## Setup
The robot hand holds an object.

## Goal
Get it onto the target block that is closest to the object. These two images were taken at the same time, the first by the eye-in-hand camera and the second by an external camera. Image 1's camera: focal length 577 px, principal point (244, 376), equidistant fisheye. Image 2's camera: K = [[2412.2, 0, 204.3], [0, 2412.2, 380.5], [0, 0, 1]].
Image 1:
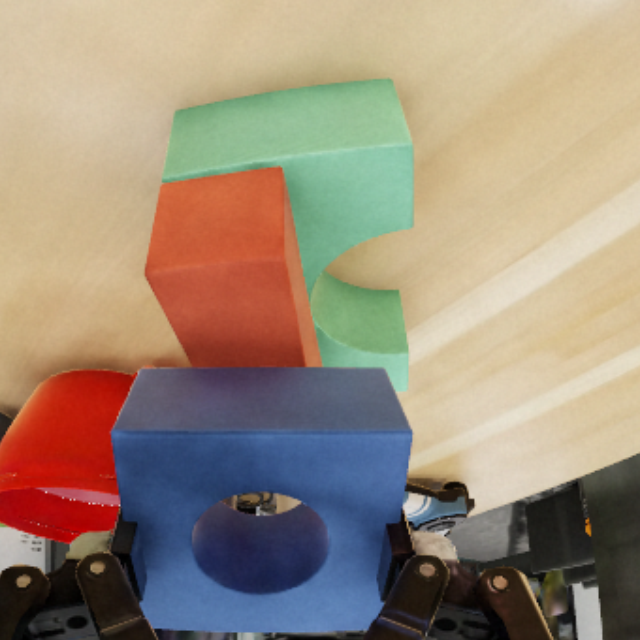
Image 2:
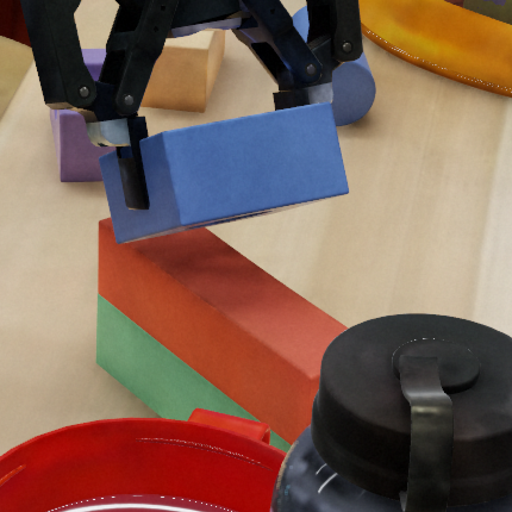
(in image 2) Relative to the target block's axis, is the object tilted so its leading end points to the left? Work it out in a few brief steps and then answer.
Leading end at (230, 219)
30 mm back along its center line: (216, 148)
If it were straight, that would be at (234, 155)
The difference has a component of 18.8 px to the left
At about 2.45 px/mm, that's 18.8 / 2.45 = 7.7 mm
Its tail end leans asin(7.7 / 30) = 15° that way, so its leading end points to the right
=> no
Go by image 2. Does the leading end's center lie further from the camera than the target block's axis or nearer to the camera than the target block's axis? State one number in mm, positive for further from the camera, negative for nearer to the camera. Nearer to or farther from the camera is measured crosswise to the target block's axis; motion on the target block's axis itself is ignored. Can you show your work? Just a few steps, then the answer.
Image 2: leading end at (230, 219), target block at (234, 283)
Image 1: leading end at (262, 470), target block at (264, 403)
Let g be the gap along the axis, d the offset away from image 2's camera, and s the offset to the right in image 2
s ≈ -2.9 mm
In image 2 it looks 26.1 mm out along the axis: 0.86 g + 0.51 d = 26.1
In image 1 it looks 22.1 mm out along the axis: 0.89 g - 0.41 d + 0.21 s = 22.1
Solving: g = 27.6 mm, d = 4.6 mm
=> 4.6
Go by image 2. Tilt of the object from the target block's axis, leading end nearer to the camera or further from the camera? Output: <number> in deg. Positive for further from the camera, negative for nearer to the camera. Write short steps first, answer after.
If it were straight, the object would be seen about 61° from end-on
It's seen about 91° from end-on
Its tail end leans 91 - 61 = 30° further from the camera, so its leading end points nearer to the camera
=> -30
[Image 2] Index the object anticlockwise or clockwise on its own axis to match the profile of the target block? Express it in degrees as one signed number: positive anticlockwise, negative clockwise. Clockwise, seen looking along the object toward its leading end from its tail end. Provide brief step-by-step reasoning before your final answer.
Across its leading end, its midline runs from (147, 236) to (311, 203)
Matched to the target block, that would run from (155, 234) to (303, 205)
So it's rolled about 11° clockwise
=> 11
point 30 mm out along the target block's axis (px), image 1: (264, 482)
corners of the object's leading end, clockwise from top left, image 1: (137, 366), (387, 364), (365, 552), (161, 552)
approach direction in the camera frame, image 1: [0.02, -0.86, 0.50]
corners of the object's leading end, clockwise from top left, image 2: (114, 245), (182, 226), (351, 193), (274, 213)
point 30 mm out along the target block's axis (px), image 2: (238, 220)
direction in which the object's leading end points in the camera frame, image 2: [0.20, 0.98, 0.04]
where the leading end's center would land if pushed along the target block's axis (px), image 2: (227, 277)
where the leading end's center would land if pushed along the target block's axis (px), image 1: (263, 396)
